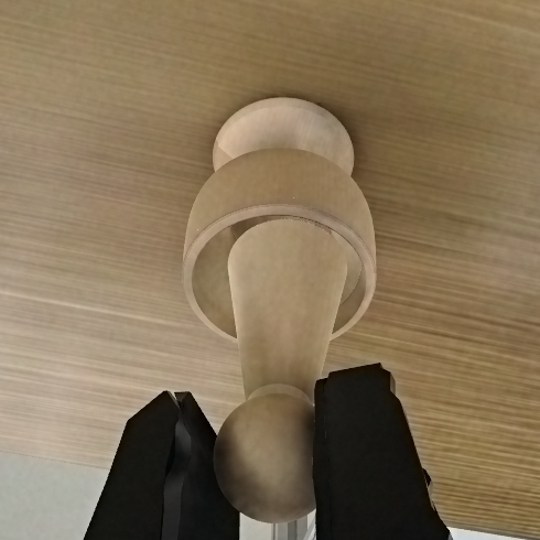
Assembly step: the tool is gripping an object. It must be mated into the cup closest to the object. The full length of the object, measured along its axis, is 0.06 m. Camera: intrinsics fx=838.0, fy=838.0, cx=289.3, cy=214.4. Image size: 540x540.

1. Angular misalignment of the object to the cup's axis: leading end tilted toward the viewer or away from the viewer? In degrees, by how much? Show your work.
If it were straight, the object would be seen about 40° from end-on
It's seen about 38° from end-on
Its tail end leans 40 - 38 = 2° toward the viewer, so its leading end points away from the viewer
So: Away, 2°
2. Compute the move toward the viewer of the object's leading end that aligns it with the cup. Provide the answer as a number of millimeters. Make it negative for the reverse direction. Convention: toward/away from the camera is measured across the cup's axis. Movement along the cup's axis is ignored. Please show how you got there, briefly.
Leading end at (287, 267), cup at (278, 283)
Gap along the axis ≈ 19.9 mm
Pushed straight in, it lands at (288, 210)
Its miss has a component of 73.1 px toward the viewer
Scale that way ≈ 3.3 px/mm
Offset = 73.1 / 3.3 = 22.2 mm
So: -22.2
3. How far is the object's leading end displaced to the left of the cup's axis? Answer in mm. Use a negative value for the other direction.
-1.8
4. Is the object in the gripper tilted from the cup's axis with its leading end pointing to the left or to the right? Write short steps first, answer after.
Leading end at (287, 267)
50 mm back along its center line: (276, 459)
If it were straight, that would be at (284, 466)
The difference has a component of 8.5 px to the left
At about 6.22 px/mm, that's 8.5 / 6.22 = 1.4 mm
Its tail end leans asin(1.4 / 50) = 2° that way, so its leading end points to the right
So: Right
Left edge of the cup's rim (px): (191, 282)
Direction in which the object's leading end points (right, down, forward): [0.03, -0.56, 0.82]
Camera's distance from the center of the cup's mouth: 20.5 cm
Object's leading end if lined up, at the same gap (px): (277, 342)
